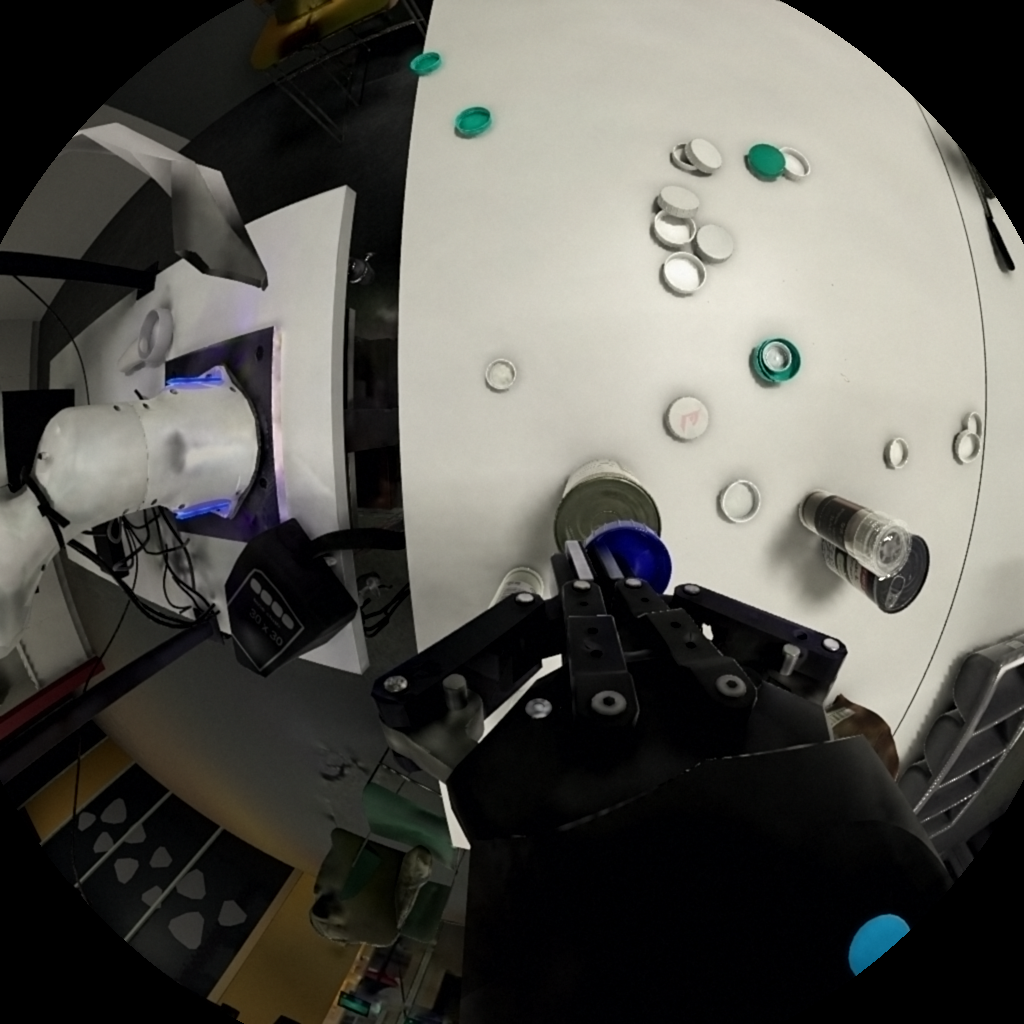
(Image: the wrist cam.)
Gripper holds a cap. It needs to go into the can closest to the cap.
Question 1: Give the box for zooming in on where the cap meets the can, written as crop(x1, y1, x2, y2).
crop(480, 370, 750, 640)
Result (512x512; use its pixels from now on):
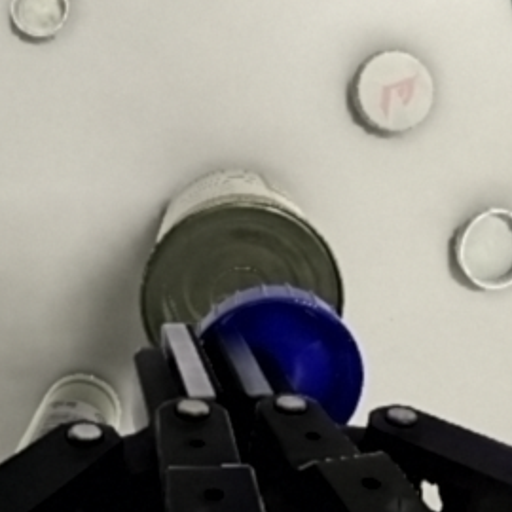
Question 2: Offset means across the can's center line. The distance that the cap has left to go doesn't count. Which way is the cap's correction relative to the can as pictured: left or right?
Left
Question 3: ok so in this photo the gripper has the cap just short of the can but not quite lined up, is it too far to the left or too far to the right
too far to the right
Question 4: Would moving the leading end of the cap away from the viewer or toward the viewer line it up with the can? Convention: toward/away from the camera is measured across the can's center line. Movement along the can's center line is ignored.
Away
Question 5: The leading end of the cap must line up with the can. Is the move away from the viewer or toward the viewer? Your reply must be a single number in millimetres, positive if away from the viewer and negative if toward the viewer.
13.7
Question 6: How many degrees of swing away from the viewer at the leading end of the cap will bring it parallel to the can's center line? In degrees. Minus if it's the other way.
3
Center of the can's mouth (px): [242, 302]
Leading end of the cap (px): [270, 362]
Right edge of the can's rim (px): [341, 284]
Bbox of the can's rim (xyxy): [141, 202, 342, 396]
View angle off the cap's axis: 24°
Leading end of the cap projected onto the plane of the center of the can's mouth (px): [249, 263]
